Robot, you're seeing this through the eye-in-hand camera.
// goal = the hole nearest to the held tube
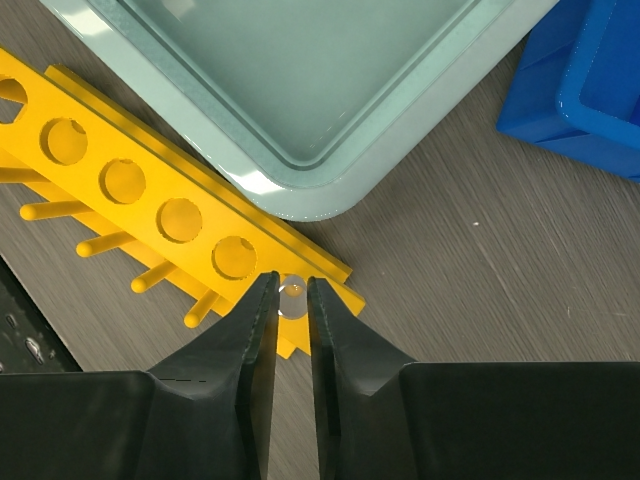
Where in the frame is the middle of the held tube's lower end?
x=293, y=286
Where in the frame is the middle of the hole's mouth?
x=287, y=295
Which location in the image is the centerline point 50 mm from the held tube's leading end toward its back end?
x=293, y=294
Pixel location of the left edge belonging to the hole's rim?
x=265, y=295
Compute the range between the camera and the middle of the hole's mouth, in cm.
22.6 cm
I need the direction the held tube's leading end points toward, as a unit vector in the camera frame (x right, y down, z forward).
[-0.05, 0.04, 1.00]
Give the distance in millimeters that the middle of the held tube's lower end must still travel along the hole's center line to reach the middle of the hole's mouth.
Unclear when looking along the axis: roughly 0 to 23 mm. A look from the side would help.
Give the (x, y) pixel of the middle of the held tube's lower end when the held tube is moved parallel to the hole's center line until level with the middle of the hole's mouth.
x=294, y=284
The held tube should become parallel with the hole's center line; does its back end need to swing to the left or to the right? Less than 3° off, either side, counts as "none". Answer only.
none
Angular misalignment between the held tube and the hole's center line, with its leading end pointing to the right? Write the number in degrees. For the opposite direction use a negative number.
-0.7
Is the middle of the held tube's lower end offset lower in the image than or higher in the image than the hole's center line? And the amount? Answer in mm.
higher, 5.3 mm
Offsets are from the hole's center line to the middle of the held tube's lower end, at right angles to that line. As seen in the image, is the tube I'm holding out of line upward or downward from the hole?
upward
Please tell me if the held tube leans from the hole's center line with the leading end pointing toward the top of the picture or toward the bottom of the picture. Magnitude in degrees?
down, 9.5°
